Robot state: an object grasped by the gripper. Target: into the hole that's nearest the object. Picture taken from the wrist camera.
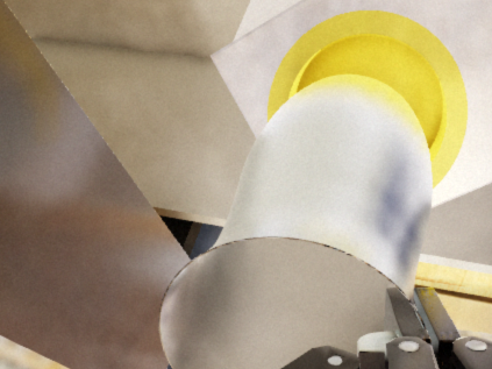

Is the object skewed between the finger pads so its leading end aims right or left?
right
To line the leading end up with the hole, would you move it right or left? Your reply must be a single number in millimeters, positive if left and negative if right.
-7.9
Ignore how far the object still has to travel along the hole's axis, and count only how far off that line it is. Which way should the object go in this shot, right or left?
It should go right.
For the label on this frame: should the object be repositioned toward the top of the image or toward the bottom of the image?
Top
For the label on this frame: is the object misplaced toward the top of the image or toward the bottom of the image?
Bottom
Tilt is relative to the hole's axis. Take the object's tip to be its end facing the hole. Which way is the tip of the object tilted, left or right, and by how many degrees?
Right, 2 degrees
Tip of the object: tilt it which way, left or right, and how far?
2° to the left
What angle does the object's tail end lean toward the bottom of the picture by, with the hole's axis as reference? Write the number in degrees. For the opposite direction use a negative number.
7
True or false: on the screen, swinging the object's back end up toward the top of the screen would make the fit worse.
False
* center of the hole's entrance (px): [365, 121]
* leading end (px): [348, 149]
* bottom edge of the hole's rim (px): [362, 197]
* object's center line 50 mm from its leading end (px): [337, 190]
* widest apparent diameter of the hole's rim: 164 px
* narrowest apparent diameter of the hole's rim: 159 px
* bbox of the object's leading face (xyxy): [277, 74, 423, 213]
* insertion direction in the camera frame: [0.12, -0.46, 0.88]
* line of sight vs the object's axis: 22°
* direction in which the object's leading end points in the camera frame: [0.15, -0.57, 0.81]
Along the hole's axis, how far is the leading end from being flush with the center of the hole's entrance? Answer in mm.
Hard to tell when looking along the axis: roughly 0 to 17 mm. A look from the side would settle it.
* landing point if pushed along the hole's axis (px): [349, 146]
